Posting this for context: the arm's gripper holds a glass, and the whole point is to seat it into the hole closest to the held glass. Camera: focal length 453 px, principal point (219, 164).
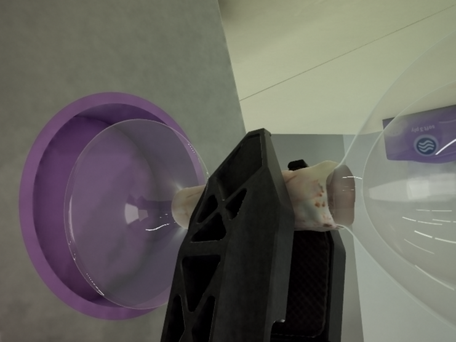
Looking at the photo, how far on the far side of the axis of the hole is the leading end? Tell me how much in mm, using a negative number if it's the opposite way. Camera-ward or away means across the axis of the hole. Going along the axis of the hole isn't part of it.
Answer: 7.3
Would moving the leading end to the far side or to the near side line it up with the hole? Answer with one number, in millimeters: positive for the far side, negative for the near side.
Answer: -7.3
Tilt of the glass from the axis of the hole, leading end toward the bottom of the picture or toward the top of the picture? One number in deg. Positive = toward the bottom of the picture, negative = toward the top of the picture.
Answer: 0.3
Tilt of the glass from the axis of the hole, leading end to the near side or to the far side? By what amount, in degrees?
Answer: 0.4° to the far side
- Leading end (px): (149, 211)
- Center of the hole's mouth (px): (130, 202)
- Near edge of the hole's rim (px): (32, 209)
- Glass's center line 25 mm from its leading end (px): (196, 207)
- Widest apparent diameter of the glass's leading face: 189 px
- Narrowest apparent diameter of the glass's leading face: 150 px
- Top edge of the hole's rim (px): (123, 103)
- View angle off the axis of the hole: 37.0°
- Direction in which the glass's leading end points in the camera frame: [-0.74, 0.12, 0.67]
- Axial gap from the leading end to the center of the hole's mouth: 1.3 mm
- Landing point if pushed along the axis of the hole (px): (147, 211)
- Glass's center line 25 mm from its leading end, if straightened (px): (197, 208)
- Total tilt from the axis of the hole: 0.5°
